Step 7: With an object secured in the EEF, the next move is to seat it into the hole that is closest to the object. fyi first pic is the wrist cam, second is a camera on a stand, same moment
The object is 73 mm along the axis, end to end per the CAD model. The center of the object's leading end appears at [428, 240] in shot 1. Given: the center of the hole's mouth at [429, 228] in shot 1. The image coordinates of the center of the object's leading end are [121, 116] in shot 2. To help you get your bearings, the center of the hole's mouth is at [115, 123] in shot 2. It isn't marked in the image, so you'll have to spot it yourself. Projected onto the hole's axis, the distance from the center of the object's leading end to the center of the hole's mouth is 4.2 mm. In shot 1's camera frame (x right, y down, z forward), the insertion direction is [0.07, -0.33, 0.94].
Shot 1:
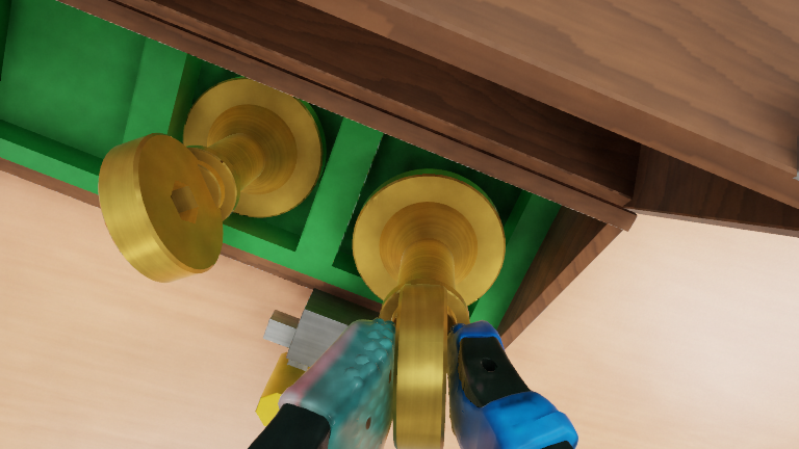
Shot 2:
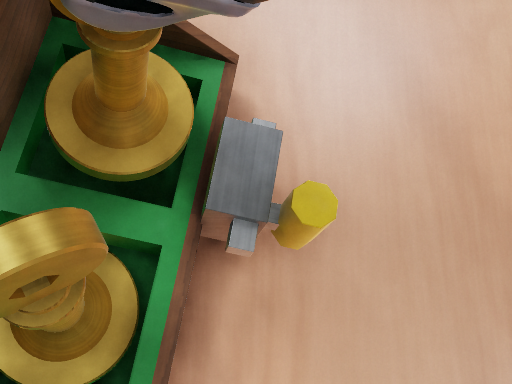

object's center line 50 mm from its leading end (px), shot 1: [423, 338]
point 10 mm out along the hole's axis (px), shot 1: [429, 241]
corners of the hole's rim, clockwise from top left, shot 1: [384, 126], [536, 187], [469, 320], [330, 266]
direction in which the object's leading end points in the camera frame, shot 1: [0.07, -0.34, 0.94]
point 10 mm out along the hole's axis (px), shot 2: [113, 106]
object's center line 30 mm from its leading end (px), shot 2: [120, 56]
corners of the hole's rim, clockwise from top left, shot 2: [61, 42], [203, 79], [172, 209], [13, 172]
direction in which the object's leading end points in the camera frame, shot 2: [-0.22, 0.34, 0.91]
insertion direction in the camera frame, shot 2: [-0.20, 0.34, 0.92]
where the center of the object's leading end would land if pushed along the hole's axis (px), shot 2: [121, 123]
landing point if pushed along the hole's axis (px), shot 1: [428, 234]

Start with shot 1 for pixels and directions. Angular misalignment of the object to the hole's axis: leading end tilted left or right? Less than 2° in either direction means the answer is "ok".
ok

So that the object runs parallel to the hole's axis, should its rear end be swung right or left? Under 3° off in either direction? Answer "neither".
neither

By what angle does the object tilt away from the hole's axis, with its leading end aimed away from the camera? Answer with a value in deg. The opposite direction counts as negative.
-0.9

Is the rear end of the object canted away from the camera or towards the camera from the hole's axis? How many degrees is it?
away, 0.9°

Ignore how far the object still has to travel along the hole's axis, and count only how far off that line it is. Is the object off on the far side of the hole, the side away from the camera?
Yes
